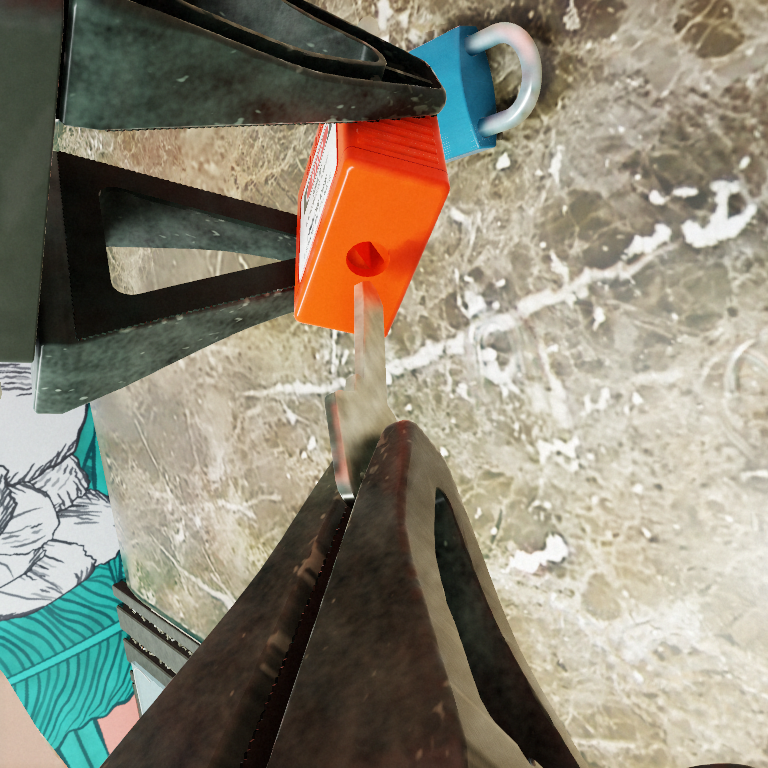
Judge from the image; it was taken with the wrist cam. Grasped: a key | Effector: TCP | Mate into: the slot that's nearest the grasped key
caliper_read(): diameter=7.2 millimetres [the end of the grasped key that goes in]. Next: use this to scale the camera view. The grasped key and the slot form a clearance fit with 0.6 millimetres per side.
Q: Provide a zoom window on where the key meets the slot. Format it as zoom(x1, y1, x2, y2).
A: zoom(230, 190, 450, 410)
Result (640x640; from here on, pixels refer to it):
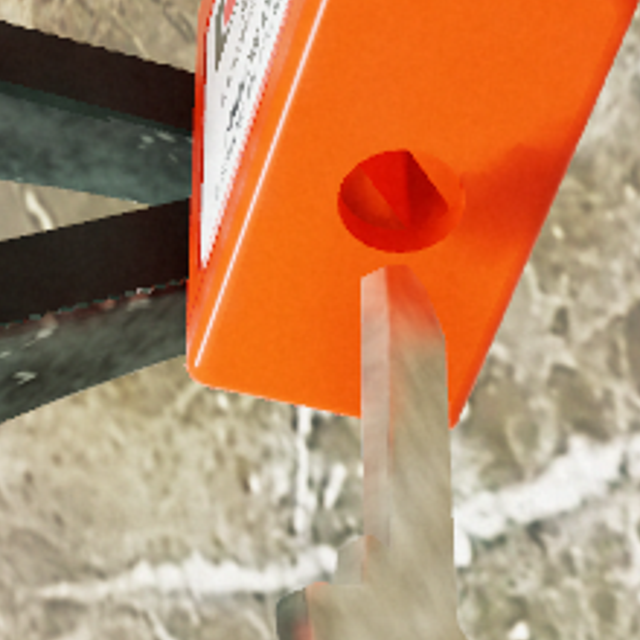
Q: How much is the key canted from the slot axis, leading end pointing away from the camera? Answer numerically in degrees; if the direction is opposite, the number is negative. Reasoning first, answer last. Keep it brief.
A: Leading end at (402, 282)
30 mm back along its center line: (410, 609)
If it were straight, that would be at (423, 611)
The difference has a component of 2.9 px nearer to the camera
At about 12.34 px/mm, that's 2.9 / 12.34 = 0.2 mm
Its tail end leans asin(0.2 / 30) = 0° that way
So: 0
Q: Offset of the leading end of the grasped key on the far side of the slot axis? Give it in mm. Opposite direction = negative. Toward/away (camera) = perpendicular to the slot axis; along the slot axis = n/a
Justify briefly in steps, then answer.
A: Leading end at (402, 282), slot at (401, 201)
Gap along the axis ≈ 4.8 mm
Pushed straight in, it lands at (400, 237)
Its miss has a component of 35.1 px further from the camera
Scale that way ≈ 12.22 px/mm
Offset = 35.1 / 12.22 = 2.9 mm
So: 2.9
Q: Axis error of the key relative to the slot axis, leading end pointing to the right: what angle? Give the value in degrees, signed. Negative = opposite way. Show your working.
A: Leading end at (402, 282)
30 mm back along its center line: (410, 609)
If it were straight, that would be at (423, 611)
The difference has a component of 12.1 px to the left
At about 17.62 px/mm, that's 12.1 / 17.62 = 0.7 mm
Its tail end leans asin(0.7 / 30) = 1° that way, so its leading end points to the right
So: 1
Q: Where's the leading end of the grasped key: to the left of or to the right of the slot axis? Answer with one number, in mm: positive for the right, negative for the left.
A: -0.2
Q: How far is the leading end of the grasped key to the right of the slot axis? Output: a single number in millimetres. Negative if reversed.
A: -0.2
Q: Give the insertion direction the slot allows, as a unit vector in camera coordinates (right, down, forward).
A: [-0.05, -0.70, 0.71]
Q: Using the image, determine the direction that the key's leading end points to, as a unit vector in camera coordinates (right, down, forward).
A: [-0.03, -0.70, 0.72]
